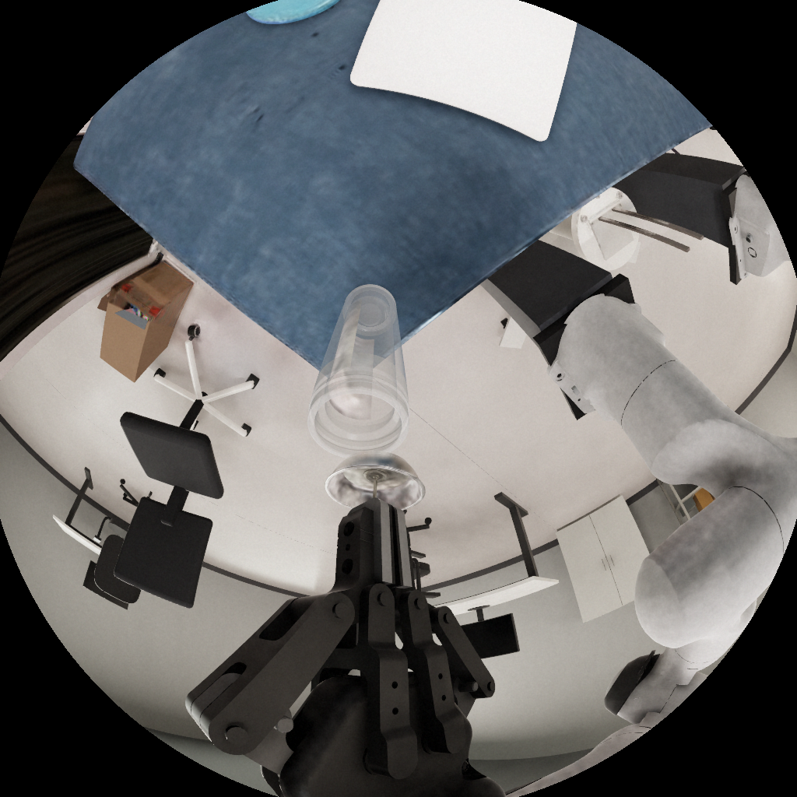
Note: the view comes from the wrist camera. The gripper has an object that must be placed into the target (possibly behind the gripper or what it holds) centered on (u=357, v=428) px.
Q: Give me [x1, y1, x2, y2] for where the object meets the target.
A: [330, 330, 530, 530]
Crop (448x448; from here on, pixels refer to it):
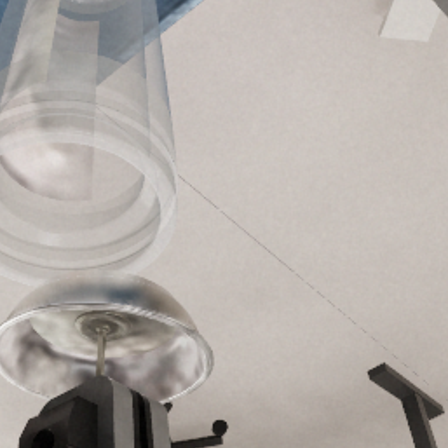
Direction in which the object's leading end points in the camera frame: [0.01, -0.69, 0.73]
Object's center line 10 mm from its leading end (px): (101, 346)
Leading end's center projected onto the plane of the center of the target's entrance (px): (103, 200)

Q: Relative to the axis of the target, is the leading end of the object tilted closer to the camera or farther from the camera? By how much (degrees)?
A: 4° closer

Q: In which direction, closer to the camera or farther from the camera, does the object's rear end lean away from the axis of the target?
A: Farther
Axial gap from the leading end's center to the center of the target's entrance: 34.3 mm

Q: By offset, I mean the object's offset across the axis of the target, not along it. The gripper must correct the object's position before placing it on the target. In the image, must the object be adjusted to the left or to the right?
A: To the left

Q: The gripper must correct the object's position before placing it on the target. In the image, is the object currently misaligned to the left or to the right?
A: To the right

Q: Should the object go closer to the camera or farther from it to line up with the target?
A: Farther

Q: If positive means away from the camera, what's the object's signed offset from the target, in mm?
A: -8.2 mm
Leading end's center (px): (104, 307)
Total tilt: 5°
